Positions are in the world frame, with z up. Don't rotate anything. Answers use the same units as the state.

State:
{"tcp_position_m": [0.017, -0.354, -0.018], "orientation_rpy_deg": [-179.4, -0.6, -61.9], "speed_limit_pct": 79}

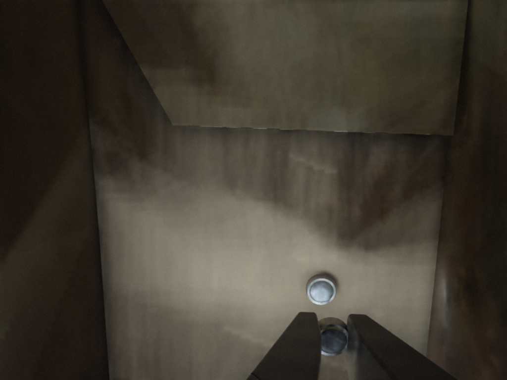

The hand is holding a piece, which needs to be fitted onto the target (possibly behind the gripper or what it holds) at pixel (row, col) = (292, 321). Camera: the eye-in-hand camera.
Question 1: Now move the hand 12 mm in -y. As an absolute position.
[0.017, -0.366, -0.018]
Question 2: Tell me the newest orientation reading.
[-179.4, -0.6, -61.9]
